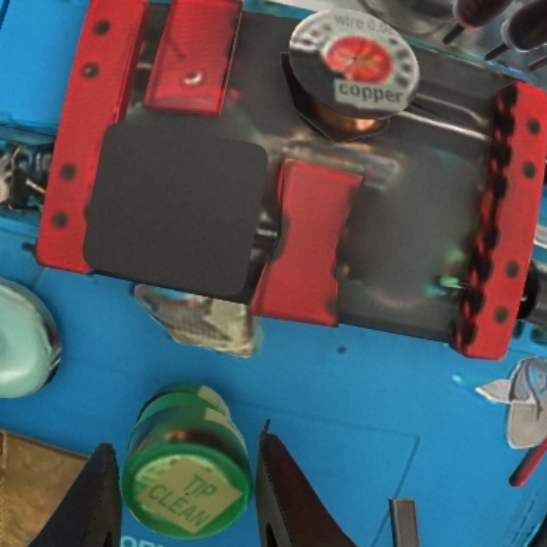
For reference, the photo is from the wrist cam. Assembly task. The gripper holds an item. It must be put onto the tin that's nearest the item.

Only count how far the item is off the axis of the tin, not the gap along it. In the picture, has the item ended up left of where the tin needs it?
No
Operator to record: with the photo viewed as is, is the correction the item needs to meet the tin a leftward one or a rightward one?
Leftward
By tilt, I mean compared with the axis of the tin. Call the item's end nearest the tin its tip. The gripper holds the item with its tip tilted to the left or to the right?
The tip is tilted to the left.
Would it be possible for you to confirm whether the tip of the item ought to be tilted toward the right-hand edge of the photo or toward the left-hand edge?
It ought to be tilted toward the right-hand edge.
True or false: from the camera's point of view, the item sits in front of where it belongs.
True
